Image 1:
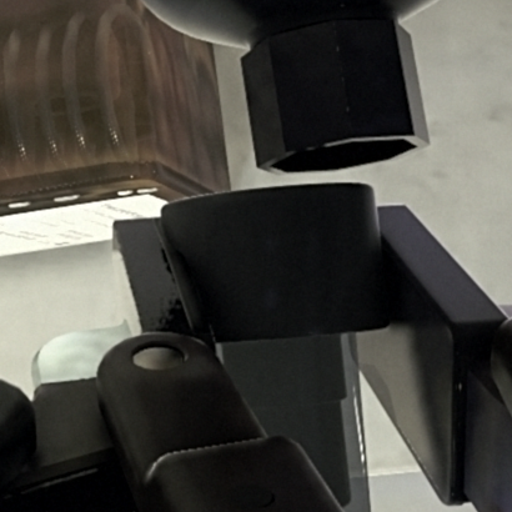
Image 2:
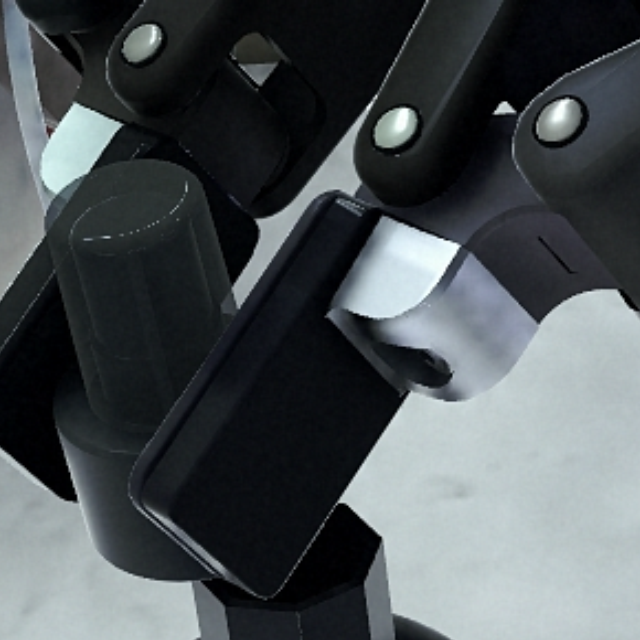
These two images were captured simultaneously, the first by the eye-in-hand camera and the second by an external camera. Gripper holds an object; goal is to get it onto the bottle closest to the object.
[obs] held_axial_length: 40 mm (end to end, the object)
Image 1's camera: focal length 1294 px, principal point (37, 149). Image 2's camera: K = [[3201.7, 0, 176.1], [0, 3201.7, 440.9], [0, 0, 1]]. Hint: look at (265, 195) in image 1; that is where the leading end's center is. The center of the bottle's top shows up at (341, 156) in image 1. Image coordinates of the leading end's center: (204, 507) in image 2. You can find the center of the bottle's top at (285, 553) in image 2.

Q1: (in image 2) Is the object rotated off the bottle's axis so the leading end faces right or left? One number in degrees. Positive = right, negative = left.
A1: 5
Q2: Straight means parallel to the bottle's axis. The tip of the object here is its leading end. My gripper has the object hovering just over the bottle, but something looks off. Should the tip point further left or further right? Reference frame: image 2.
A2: Further left.
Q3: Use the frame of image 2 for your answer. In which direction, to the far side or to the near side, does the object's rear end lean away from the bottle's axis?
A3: Near side
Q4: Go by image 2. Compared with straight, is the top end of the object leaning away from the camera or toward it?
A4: Toward
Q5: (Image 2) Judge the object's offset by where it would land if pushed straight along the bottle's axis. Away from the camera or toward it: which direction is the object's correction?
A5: Toward the camera.
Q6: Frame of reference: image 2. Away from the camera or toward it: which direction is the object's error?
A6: Away from the camera.
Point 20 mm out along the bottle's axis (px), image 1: (369, 321)
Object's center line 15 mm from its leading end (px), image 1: (278, 318)
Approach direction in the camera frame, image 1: [-0.11, -0.97, 0.21]
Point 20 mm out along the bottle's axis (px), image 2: (263, 398)
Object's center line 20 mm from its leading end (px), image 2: (165, 359)
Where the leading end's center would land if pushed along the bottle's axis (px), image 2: (208, 532)
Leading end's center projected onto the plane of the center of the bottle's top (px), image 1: (261, 169)
